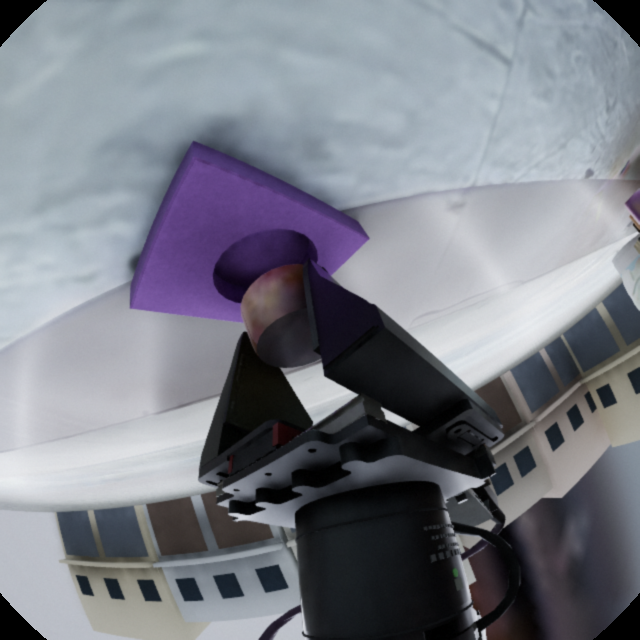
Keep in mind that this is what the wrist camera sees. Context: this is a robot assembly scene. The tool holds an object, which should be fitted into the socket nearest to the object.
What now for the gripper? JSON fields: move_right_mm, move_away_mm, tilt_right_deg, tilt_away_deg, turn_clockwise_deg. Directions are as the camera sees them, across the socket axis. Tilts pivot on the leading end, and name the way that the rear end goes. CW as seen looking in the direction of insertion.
{"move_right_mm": -5.7, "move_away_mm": -19.7, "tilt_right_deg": 0, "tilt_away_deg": 10, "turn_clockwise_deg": 0}
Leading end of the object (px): (288, 300)
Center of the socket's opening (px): (266, 271)
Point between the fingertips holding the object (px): (291, 311)
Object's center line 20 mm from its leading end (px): (297, 326)
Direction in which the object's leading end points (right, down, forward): [-0.32, -0.72, 0.61]
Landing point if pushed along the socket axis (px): (283, 287)
